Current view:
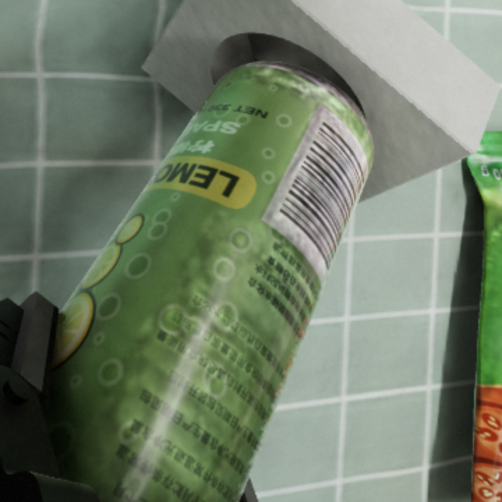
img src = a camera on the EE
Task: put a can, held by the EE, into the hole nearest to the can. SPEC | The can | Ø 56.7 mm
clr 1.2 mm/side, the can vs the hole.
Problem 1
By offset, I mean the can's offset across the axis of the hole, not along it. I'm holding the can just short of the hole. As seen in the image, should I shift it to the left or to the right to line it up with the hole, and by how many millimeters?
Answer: To the left, 6.0 mm

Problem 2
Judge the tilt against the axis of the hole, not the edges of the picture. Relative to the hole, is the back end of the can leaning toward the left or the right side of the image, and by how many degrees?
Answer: Toward the right side, 4 degrees
